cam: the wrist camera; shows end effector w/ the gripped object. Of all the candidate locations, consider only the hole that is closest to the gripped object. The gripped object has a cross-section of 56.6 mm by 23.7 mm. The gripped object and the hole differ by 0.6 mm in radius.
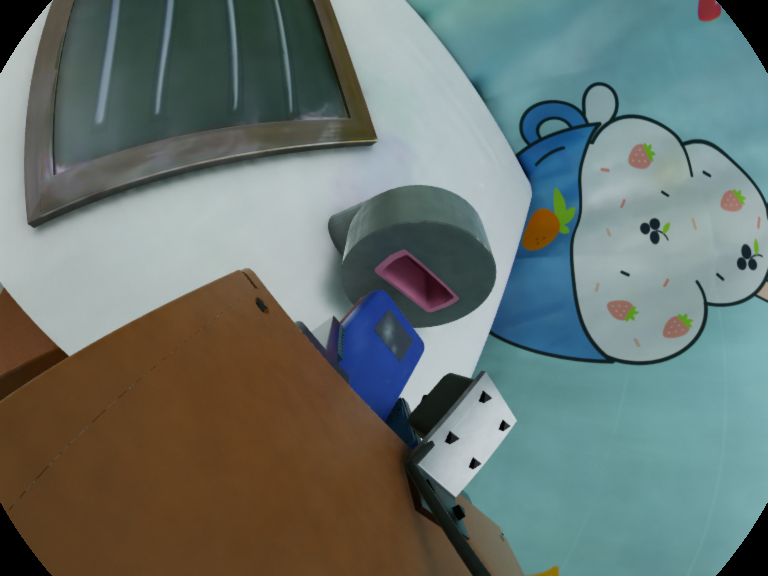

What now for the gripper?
Tilt the gripped object's back end 24° right and 13° away from the camera, pivoting on its leading end. Shift the gripped object 16.8 mm right and 15.7 mm towards the camera. Then guide it straight in.
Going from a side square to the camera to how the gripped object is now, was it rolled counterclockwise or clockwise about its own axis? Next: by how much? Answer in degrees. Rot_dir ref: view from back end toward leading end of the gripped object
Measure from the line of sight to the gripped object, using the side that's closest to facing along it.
clockwise, 26°
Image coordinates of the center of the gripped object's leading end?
x=395, y=319
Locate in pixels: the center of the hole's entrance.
x=419, y=284
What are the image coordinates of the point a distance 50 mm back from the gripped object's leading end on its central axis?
x=359, y=371
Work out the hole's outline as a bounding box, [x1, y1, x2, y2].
[383, 255, 452, 308]
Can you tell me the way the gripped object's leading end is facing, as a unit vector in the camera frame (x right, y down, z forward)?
[0.45, -0.55, 0.71]
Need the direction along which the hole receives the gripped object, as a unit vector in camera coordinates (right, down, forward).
[0.04, -0.75, 0.66]
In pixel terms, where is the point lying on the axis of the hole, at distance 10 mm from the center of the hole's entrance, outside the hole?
x=419, y=296
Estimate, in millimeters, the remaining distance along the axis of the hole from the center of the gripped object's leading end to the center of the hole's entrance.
18.3 mm
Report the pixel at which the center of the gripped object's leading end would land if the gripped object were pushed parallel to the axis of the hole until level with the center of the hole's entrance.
x=395, y=299
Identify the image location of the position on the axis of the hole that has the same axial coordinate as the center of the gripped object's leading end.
x=420, y=305
